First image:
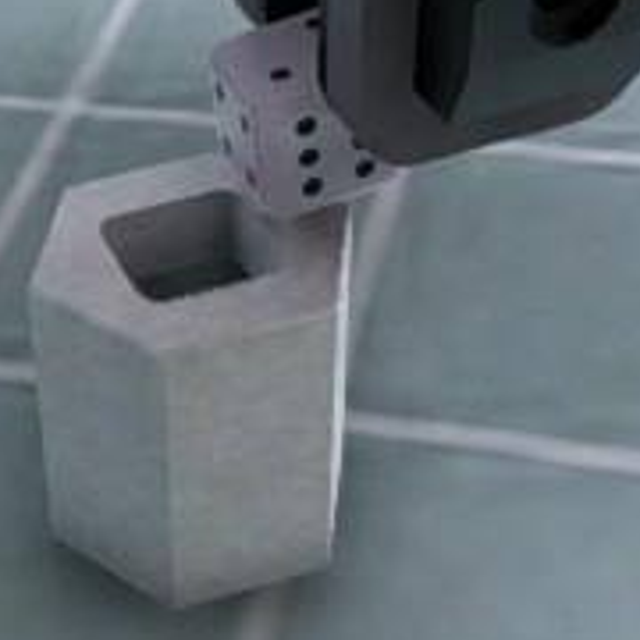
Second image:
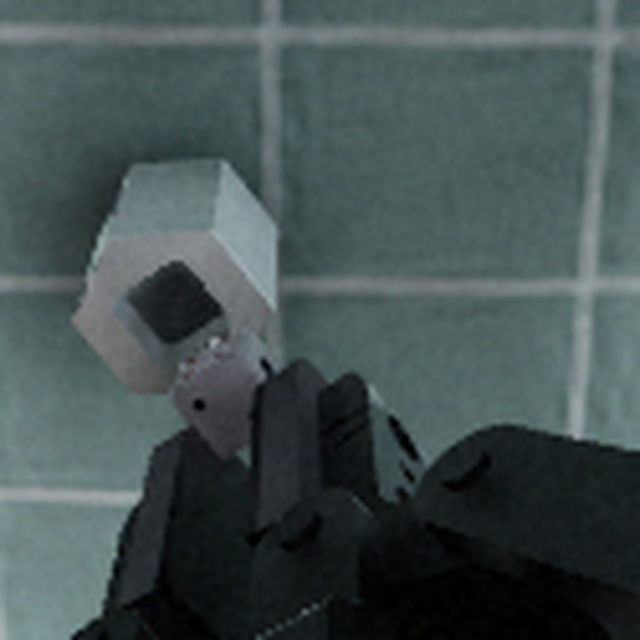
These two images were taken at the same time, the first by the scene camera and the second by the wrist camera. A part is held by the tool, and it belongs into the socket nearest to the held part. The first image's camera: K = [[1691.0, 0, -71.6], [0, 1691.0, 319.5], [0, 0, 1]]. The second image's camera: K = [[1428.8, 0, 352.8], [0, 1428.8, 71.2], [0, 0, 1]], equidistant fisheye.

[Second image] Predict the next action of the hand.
Tilt the part's rear end 4° right and 5° away from the camera, pivoting on its leading end. Move the part 9 mm left and 6 mm toward the camera. Then push it straight in.
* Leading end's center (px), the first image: (310,170)
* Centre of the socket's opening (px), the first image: (191,243)
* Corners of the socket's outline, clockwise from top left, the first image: (91,221), (234,185), (297,267), (145,307)
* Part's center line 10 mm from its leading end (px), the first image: (299,63)
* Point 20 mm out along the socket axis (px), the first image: (185,13)
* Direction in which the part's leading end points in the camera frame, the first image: [0.22, 0.75, 0.62]
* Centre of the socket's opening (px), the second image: (171,315)
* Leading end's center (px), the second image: (236,375)
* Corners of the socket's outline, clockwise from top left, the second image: (106,304), (180,255), (237,326), (163,373)
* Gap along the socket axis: 2 mm
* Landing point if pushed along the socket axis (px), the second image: (237,367)
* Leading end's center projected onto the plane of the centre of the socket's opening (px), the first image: (310,193)

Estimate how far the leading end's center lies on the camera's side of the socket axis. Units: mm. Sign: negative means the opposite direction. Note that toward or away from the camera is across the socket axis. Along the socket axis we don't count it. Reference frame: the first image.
-7
